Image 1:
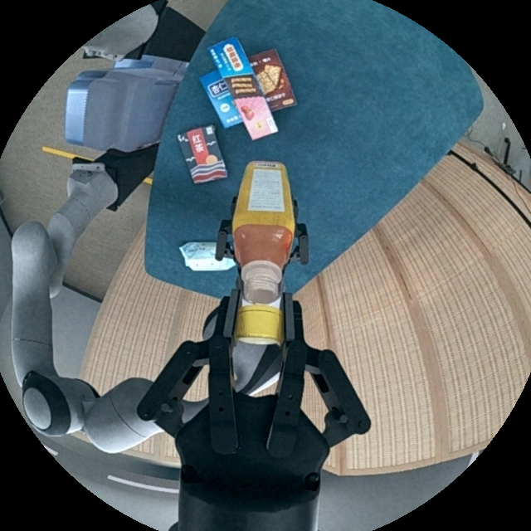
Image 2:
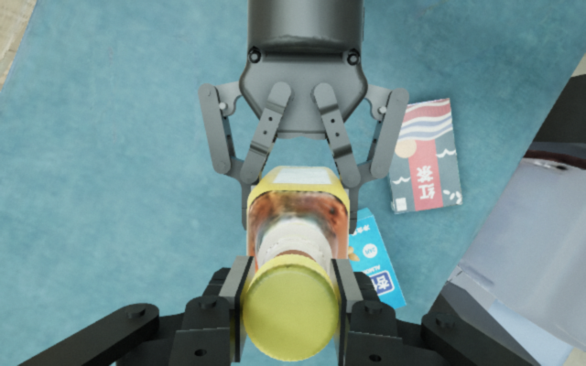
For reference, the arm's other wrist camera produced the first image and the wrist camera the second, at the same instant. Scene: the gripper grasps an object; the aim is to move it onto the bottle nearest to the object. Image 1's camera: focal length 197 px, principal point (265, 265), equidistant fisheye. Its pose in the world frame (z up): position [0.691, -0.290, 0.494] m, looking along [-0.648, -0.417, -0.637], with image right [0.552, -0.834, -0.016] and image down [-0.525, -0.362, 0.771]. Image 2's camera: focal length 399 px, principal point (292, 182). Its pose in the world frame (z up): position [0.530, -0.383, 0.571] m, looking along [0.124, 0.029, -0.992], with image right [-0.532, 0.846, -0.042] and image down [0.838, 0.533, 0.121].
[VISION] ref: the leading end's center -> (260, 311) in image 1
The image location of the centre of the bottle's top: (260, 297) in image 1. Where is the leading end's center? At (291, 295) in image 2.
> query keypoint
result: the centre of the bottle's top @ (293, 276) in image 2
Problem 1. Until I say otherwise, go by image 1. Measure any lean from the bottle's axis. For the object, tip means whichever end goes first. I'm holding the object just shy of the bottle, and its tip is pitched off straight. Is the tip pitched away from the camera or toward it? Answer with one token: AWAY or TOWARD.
TOWARD
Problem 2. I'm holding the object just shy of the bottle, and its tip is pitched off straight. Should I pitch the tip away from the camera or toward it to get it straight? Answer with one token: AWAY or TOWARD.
AWAY
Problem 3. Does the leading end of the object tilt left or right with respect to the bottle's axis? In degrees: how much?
2 degrees right
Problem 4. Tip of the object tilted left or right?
Right
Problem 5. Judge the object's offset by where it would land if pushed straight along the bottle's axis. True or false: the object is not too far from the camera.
True
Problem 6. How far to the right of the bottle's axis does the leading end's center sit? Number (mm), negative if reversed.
0
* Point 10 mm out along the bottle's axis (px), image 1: (260, 308)
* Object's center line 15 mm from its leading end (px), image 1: (259, 332)
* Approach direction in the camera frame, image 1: [0.02, -0.77, 0.64]
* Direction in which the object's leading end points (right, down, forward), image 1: [0.05, -0.85, 0.53]
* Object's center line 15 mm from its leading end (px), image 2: (290, 308)
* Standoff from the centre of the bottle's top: 14 mm
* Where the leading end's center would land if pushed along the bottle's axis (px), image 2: (293, 282)
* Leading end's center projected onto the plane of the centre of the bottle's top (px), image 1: (261, 295)
